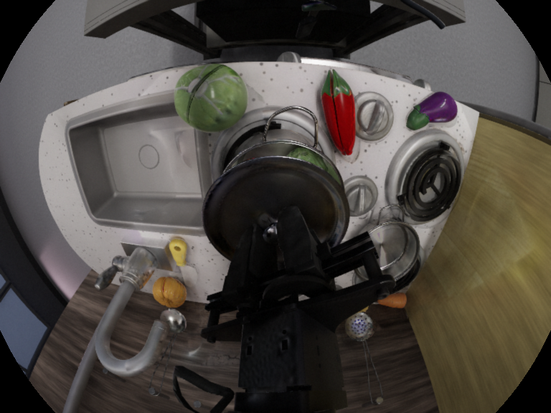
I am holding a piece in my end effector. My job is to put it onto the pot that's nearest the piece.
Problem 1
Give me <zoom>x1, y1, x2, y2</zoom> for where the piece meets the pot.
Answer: <zoom>120, 90, 390, 360</zoom>
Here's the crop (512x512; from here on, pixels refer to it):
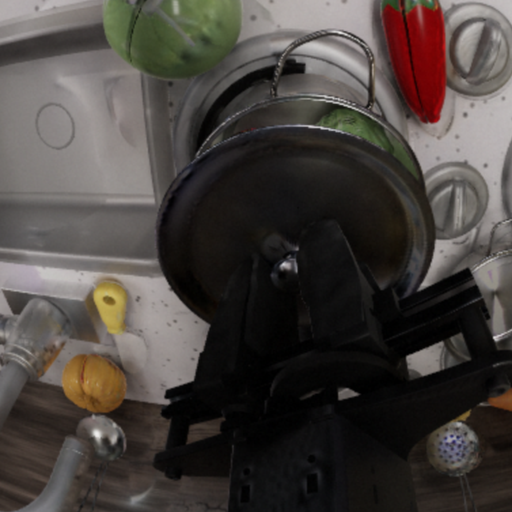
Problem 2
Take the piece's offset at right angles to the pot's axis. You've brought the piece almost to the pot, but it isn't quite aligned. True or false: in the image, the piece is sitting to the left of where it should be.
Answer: True
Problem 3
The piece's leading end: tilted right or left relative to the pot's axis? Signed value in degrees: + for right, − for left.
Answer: -1.1
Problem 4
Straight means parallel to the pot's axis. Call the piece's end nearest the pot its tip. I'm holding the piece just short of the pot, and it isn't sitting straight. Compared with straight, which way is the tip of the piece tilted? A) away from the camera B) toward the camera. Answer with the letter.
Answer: B
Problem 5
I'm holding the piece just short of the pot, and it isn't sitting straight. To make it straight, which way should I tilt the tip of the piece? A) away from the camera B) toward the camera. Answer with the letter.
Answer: A
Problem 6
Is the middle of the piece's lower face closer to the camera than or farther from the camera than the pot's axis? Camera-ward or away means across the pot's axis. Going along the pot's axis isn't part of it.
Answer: farther
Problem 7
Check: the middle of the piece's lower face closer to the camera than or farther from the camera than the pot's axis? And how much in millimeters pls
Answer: farther, 5.2 mm
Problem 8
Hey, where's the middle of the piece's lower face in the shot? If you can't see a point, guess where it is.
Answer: (295, 250)
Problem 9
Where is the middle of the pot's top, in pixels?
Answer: (305, 218)
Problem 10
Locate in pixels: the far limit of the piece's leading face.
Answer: (295, 328)
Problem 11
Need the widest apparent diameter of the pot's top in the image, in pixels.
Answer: 245 px
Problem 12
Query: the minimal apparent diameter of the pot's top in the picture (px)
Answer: 216 px
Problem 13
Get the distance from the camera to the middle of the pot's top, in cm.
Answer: 14.7 cm
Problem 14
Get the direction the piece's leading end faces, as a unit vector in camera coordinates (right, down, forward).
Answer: [0.00, -0.57, 0.82]
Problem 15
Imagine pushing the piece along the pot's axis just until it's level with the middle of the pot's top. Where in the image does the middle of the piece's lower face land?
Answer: (295, 230)
